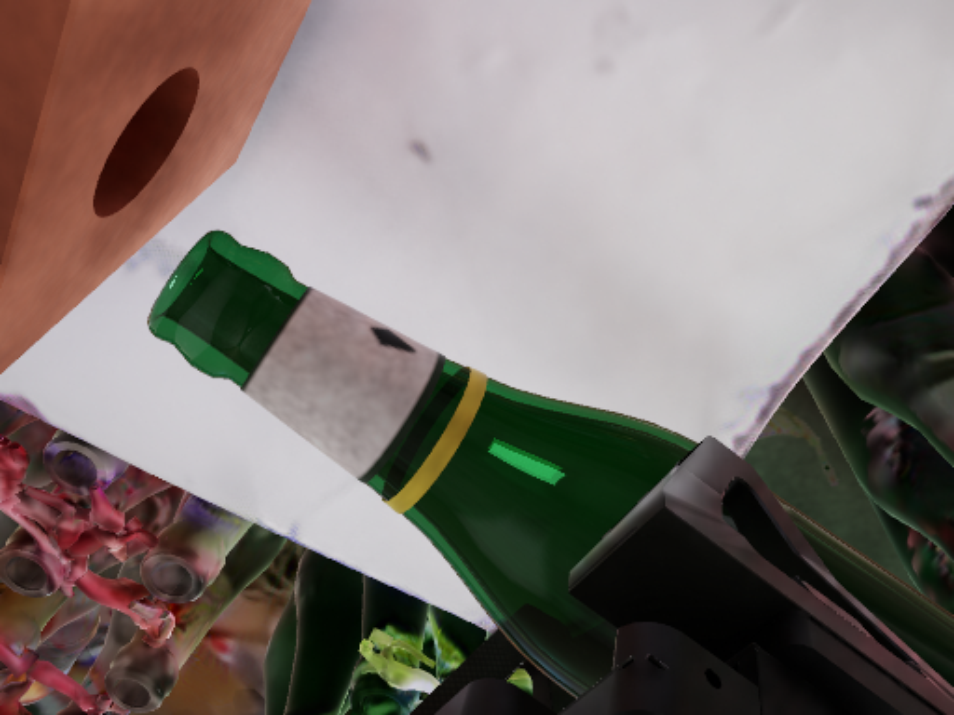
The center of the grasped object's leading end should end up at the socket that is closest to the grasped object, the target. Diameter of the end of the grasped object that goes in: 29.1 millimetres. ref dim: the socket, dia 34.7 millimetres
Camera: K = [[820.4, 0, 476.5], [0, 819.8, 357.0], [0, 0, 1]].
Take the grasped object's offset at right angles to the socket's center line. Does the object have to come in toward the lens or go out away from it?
in

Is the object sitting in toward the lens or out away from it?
out

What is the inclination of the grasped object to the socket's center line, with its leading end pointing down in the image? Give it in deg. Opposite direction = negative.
0

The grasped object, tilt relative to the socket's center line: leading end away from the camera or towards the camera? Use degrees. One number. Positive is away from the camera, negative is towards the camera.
0

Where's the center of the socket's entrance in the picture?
[148, 143]

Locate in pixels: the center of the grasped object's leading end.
[181, 277]

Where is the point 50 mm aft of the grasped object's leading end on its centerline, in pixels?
[380, 404]

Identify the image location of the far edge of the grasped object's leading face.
[191, 280]

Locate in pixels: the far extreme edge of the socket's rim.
[165, 160]

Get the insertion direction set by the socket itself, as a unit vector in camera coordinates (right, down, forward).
[-0.82, -0.54, -0.18]

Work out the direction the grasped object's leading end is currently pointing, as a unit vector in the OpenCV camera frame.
[-0.82, -0.54, -0.18]

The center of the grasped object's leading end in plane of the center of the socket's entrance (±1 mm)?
no
